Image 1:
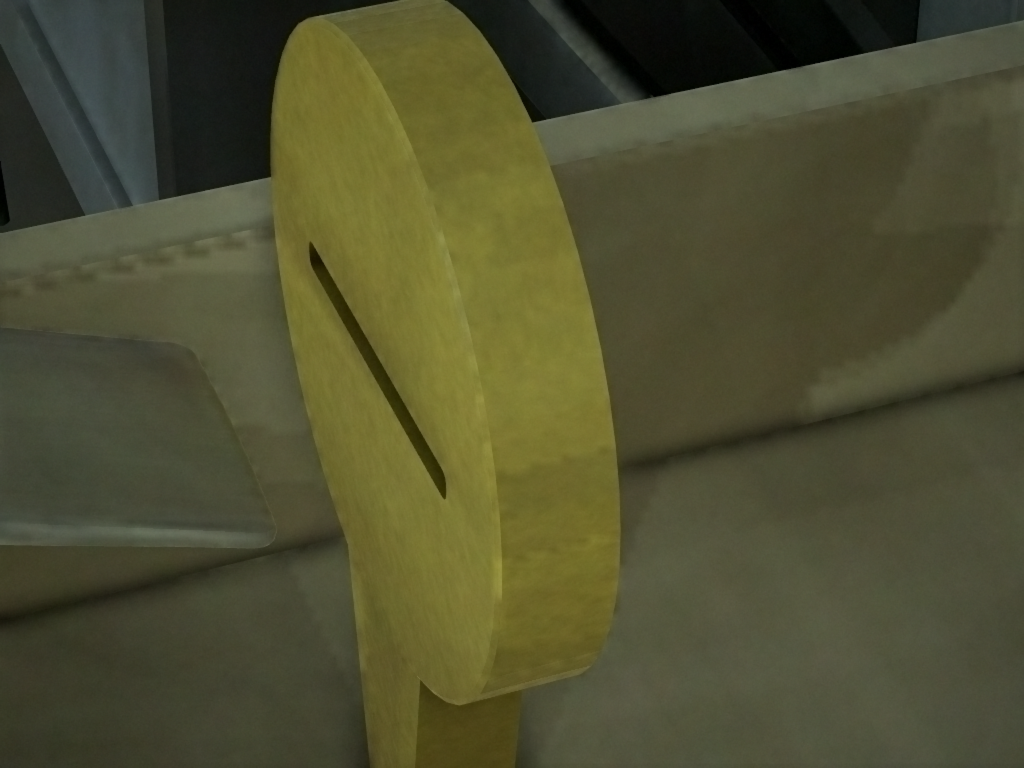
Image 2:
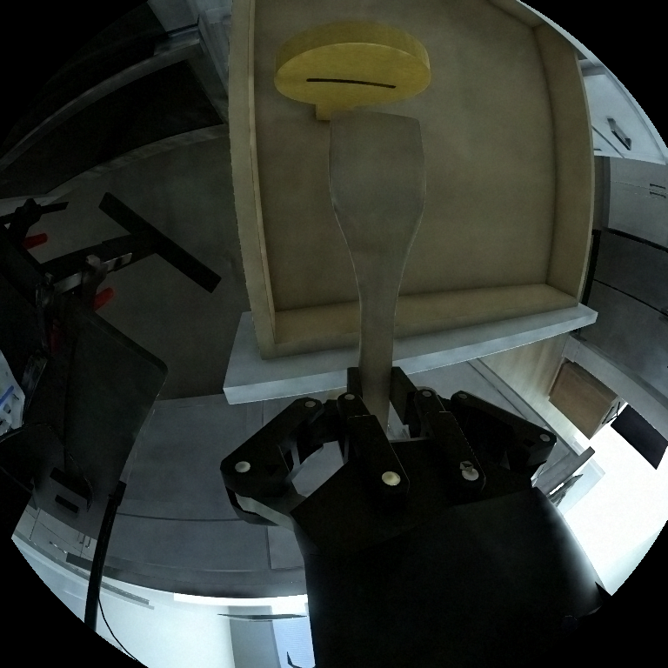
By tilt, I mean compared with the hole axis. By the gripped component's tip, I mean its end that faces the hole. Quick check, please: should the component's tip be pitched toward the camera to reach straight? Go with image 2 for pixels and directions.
Yes
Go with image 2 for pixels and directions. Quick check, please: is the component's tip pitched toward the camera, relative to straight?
No
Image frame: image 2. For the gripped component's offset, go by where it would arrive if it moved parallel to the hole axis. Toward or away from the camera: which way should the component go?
Toward the camera
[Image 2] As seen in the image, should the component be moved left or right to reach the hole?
Left
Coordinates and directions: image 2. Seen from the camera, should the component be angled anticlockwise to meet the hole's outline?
No
